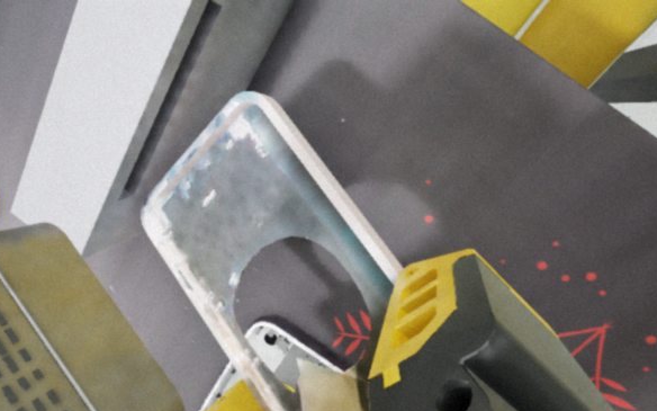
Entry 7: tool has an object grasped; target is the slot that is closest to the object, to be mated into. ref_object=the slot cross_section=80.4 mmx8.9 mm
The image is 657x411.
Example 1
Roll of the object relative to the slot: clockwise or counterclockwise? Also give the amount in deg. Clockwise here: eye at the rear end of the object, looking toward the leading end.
Counterclockwise, 1 deg
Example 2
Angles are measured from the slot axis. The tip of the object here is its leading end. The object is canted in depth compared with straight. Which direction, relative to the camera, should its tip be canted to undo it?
Toward the camera
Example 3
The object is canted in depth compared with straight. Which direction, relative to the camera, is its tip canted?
Away from the camera
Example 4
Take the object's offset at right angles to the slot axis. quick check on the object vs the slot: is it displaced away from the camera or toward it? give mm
away from the camera, 16.1 mm
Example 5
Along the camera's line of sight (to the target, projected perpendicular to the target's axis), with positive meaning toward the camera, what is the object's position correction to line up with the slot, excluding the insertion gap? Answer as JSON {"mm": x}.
{"mm": 16.1}
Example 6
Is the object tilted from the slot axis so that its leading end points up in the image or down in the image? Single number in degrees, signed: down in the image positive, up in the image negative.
-17
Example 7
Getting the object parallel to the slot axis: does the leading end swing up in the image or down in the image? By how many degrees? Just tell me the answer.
Down, 17 deg
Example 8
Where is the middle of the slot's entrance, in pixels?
(166, 111)
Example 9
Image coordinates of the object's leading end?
(191, 152)
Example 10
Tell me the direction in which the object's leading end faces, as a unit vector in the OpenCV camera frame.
[-0.58, -0.80, 0.14]
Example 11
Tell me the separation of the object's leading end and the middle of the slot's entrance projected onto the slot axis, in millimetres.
10.2 mm
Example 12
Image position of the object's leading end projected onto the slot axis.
(188, 127)
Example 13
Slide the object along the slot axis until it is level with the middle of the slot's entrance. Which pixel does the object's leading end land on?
(171, 137)
